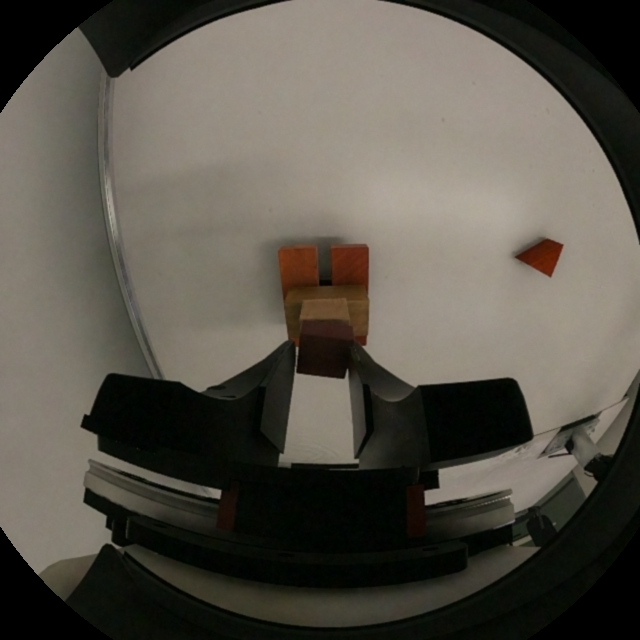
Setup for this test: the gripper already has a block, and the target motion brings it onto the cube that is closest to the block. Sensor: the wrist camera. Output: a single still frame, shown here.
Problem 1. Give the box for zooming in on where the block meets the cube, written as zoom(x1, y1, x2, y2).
zoom(270, 290, 380, 400)
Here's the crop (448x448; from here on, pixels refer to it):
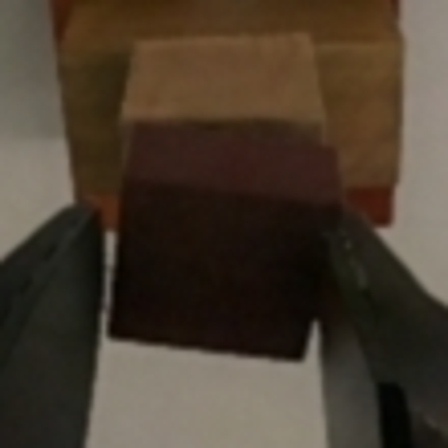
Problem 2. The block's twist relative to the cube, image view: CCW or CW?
CW
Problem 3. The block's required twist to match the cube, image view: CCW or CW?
CCW
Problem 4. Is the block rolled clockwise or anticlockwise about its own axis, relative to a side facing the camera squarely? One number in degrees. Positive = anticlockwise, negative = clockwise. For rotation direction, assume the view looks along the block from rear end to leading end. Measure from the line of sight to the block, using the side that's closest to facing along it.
-6
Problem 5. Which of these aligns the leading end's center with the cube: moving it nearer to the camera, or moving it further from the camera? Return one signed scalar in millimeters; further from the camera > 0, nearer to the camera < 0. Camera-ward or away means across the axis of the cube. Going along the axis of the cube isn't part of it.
0.0
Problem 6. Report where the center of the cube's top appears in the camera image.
[226, 206]
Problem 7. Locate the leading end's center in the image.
[221, 215]
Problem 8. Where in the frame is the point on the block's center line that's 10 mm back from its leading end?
[220, 257]
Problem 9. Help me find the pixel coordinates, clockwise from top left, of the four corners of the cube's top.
[117, 122], [325, 114], [324, 281], [136, 287]
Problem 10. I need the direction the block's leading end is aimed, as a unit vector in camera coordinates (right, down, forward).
[0.04, -0.52, 0.85]
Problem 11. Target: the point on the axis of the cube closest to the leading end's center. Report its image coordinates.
[225, 214]
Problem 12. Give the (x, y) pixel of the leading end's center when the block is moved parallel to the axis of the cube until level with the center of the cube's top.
[222, 206]
